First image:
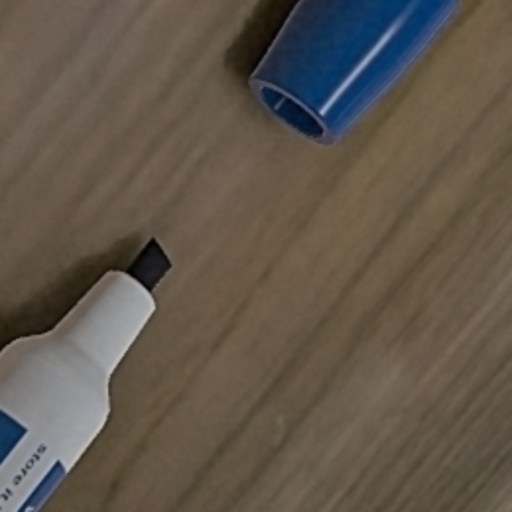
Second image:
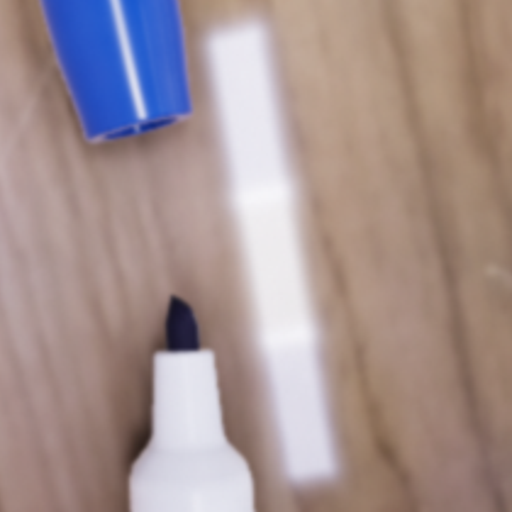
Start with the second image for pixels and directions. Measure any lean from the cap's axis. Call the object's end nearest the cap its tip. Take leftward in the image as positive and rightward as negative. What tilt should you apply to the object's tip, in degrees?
10.4°

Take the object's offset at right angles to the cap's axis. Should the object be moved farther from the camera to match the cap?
No

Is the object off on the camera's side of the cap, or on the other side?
the other side

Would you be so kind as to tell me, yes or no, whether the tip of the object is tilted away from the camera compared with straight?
Yes
